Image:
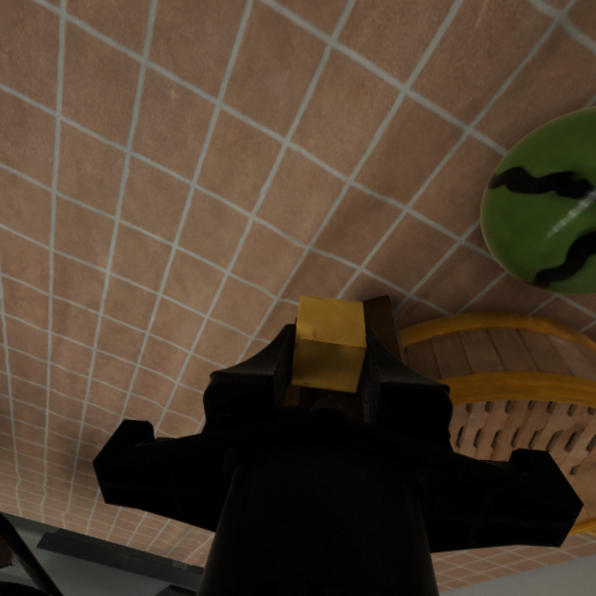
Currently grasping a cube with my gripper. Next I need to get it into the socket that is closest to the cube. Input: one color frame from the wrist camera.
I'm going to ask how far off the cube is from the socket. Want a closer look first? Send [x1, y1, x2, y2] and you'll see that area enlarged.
[270, 310, 410, 450]
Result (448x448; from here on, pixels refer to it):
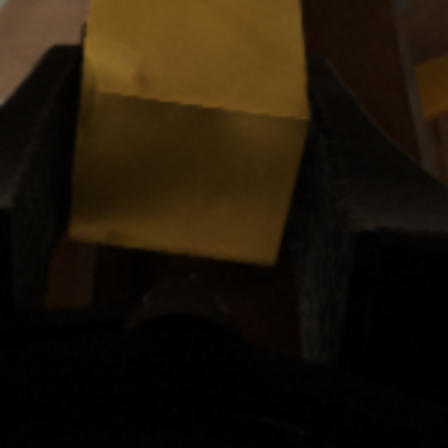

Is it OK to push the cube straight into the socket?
Not yet. Swing the cube's rear end 24° left and 10° away from the camera, pivoting on its leading end. Then push it straight in.

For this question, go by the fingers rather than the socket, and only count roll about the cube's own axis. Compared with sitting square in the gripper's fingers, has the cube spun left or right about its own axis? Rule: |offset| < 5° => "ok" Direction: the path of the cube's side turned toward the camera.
ok

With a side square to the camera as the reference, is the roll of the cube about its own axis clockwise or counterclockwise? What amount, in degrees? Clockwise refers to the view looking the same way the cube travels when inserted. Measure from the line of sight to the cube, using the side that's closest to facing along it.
counterclockwise, 6°
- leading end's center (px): (174, 175)
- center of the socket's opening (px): (192, 207)
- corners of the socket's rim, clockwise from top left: (106, 150), (285, 113), (297, 277), (89, 311)
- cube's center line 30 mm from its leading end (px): (195, 49)
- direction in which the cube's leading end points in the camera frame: [-0.07, 0.79, 0.61]
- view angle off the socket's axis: 44°
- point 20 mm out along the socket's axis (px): (155, 133)
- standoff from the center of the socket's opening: 9 mm
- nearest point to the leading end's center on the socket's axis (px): (175, 173)
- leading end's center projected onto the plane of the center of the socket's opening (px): (191, 209)
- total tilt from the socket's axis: 26°
